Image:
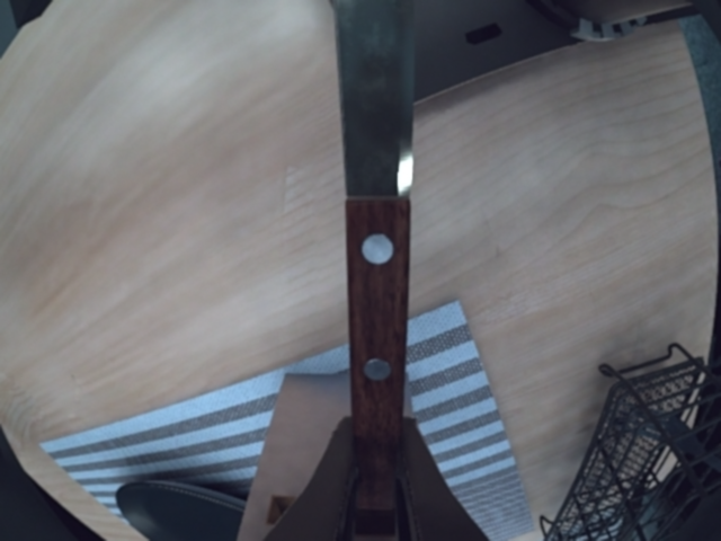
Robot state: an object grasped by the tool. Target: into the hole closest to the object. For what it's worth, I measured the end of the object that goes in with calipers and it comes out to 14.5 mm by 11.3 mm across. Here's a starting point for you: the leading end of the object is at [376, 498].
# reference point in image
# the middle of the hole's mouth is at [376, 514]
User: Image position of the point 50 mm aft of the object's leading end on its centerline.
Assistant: [377, 396]
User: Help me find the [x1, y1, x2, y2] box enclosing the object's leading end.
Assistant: [354, 485, 396, 511]
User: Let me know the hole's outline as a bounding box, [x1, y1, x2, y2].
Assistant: [346, 494, 406, 534]
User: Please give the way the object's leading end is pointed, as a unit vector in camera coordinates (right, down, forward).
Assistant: [0.02, 0.92, 0.40]
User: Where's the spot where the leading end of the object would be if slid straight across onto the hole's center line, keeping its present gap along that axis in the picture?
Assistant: [376, 504]
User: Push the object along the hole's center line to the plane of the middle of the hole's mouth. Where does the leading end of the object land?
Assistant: [376, 507]
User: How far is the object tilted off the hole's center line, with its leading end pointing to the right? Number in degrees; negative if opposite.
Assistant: -1
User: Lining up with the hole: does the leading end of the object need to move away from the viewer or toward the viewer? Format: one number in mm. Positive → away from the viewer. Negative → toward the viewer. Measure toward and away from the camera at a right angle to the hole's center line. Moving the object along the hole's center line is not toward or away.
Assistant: -2.7
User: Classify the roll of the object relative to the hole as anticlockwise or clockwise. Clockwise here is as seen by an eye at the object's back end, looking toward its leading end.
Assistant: clockwise
